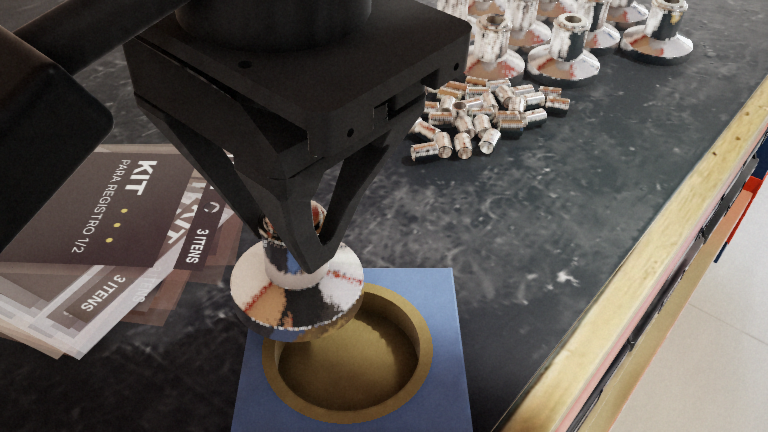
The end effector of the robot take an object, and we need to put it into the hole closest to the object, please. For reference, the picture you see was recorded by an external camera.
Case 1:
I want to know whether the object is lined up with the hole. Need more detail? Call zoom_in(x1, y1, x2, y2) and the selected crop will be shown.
zoom_in(90, 52, 470, 432)
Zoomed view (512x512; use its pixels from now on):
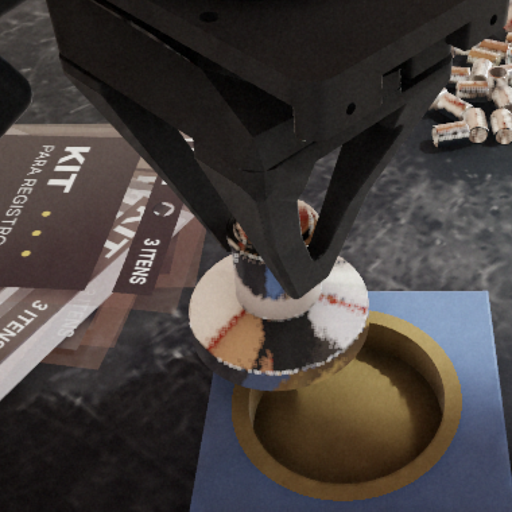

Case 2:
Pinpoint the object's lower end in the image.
[281, 319]

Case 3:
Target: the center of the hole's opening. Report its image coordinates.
[347, 395]

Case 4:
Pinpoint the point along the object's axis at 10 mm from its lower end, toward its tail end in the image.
[279, 298]

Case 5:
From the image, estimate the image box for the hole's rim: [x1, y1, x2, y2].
[248, 320, 444, 483]

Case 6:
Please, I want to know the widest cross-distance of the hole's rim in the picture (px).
196 px

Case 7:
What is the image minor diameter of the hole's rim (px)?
162 px

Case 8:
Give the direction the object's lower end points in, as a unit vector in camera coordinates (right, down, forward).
[-0.04, 0.75, 0.66]

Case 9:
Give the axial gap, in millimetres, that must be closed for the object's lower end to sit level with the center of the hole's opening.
18 mm

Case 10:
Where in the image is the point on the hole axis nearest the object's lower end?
[345, 361]

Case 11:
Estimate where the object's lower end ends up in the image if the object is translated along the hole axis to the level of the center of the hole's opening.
[285, 354]

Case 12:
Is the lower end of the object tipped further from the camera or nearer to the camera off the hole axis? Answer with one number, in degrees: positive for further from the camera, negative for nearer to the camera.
-1

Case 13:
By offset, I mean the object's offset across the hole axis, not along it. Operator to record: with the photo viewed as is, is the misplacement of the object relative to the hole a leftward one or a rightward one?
Leftward

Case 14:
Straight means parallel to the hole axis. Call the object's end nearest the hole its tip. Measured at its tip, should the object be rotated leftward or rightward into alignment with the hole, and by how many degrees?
Rightward, 2°

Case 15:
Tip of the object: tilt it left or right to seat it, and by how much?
Right by 2°

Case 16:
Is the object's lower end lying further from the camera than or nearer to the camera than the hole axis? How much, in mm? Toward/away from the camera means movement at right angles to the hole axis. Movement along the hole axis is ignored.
further, 19 mm

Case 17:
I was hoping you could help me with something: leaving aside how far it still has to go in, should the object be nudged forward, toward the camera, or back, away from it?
forward
